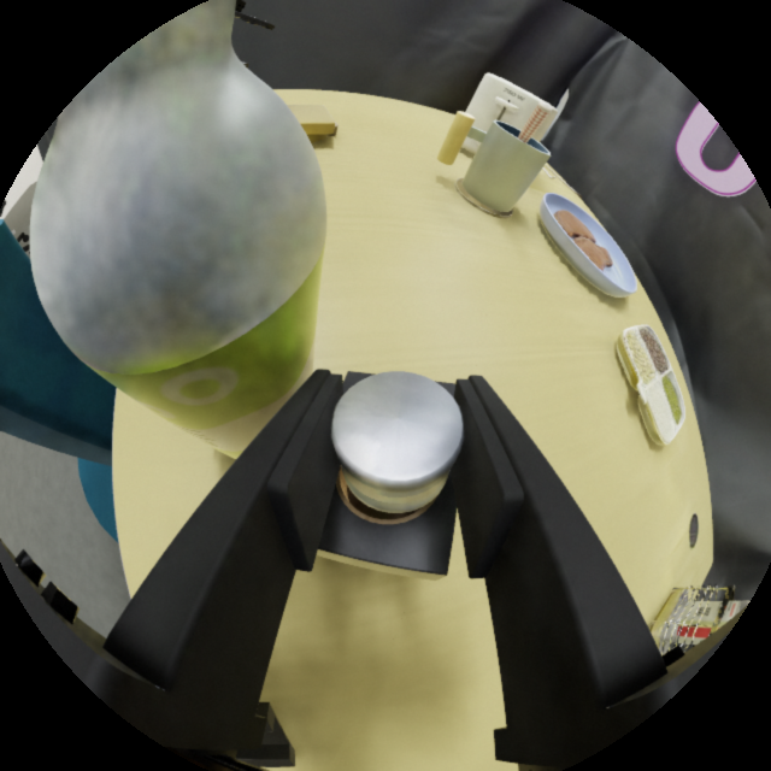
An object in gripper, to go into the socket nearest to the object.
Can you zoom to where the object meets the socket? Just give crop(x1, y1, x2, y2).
crop(300, 410, 520, 630)
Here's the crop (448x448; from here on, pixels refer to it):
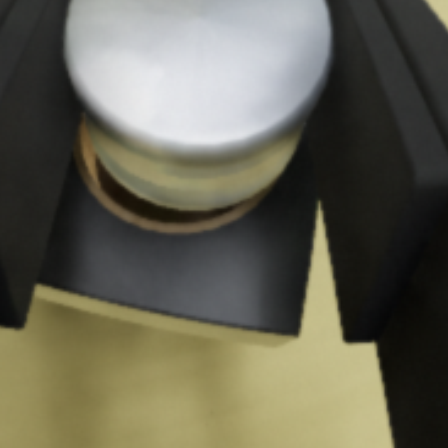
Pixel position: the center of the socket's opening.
(180, 126)
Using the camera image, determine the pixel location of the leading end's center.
(194, 109)
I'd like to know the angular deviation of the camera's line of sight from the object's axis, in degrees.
25
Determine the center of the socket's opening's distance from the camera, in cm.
9.7 cm
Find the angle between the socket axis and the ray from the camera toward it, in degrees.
24
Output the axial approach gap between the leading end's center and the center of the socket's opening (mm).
15.8
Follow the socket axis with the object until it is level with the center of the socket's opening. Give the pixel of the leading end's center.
(198, 151)
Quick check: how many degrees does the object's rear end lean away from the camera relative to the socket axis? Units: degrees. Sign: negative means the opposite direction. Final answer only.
-1
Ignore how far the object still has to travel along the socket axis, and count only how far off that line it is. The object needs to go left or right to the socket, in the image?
Left
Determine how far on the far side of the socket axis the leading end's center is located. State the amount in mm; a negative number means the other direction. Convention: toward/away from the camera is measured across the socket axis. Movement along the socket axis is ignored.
-4.7
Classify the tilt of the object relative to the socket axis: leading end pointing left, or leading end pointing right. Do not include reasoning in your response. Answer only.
Left
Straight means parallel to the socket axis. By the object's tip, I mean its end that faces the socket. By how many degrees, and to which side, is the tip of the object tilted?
3° to the left
